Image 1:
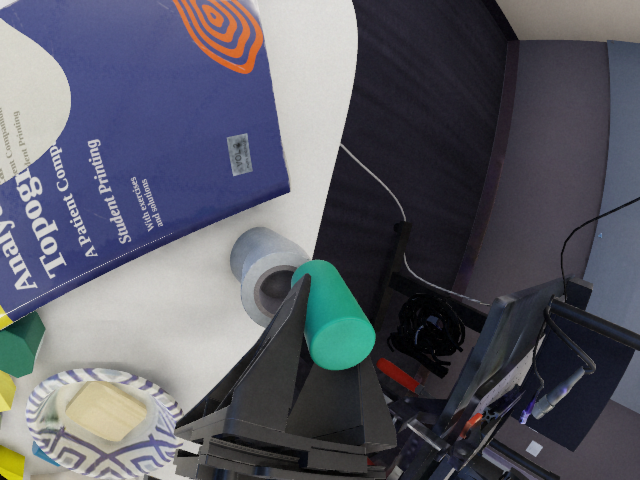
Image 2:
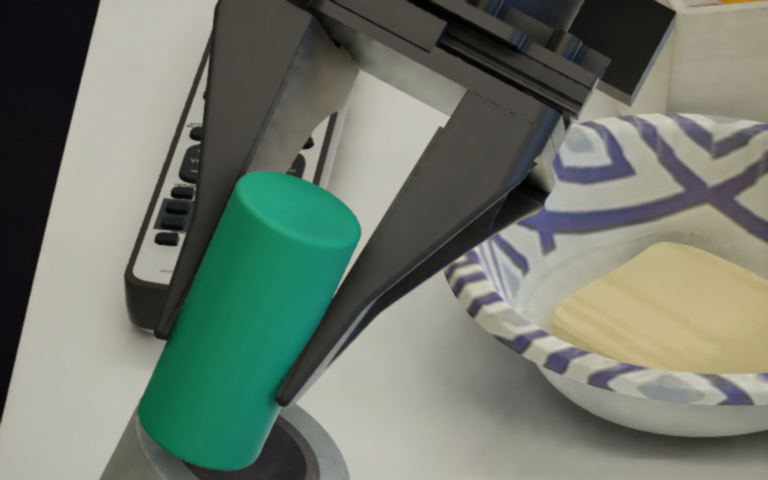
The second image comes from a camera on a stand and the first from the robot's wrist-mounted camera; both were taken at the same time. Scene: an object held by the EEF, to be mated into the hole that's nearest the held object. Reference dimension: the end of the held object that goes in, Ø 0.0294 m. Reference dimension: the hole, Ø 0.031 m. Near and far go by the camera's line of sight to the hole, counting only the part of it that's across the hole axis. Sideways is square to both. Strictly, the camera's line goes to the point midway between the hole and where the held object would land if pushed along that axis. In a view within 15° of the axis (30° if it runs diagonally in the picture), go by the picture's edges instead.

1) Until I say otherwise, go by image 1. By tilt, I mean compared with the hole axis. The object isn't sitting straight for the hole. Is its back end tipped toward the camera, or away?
Away

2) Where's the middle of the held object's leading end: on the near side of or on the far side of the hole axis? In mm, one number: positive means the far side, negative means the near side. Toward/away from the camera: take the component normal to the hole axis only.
-3.1

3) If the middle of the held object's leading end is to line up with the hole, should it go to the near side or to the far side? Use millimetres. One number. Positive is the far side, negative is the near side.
+3.1
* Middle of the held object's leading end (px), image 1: (315, 281)
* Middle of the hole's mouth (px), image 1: (283, 293)
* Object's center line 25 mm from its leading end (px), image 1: (325, 303)
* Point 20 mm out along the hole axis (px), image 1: (287, 306)
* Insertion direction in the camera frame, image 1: [-0.22, -0.19, 0.96]
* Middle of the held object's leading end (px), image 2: (197, 432)
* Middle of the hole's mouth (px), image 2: (245, 450)
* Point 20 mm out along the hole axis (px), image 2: (279, 387)
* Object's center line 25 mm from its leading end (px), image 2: (238, 342)
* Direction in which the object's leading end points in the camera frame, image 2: [-0.38, 0.82, 0.42]
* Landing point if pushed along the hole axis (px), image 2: (179, 466)
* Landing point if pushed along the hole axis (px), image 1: (311, 276)

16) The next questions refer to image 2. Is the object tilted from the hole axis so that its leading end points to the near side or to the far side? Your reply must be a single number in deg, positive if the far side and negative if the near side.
-7

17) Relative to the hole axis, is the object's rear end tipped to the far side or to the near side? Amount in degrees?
Far side, 7°
